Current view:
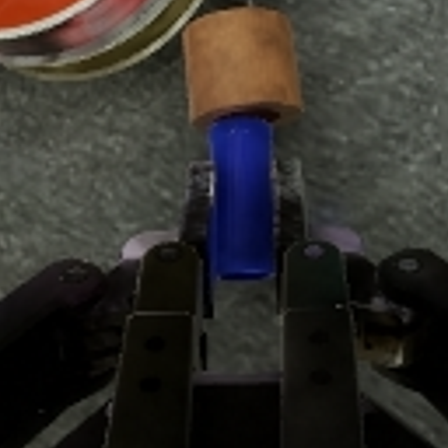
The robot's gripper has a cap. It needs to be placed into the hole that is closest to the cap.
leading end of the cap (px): (240, 127)
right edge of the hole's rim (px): (281, 115)
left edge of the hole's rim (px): (213, 122)
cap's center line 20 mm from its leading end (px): (242, 199)
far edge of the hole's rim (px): (248, 127)
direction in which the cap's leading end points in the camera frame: [-0.02, -0.94, 0.33]
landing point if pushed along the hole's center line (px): (239, 121)

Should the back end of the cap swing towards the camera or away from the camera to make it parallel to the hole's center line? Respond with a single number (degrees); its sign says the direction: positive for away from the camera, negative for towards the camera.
5

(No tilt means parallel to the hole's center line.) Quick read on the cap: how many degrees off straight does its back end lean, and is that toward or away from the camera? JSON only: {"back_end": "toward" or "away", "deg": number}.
{"back_end": "toward", "deg": 5}

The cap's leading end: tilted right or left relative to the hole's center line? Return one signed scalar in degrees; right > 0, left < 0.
4

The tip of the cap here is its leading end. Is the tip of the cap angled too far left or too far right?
Too far right

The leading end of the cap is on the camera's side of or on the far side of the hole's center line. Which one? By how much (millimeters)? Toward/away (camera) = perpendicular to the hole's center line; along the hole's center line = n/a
Can't tell exactly from this view: probably between 1 mm to the camera's side and 14 mm to the far side. A closer look or another angle would help.
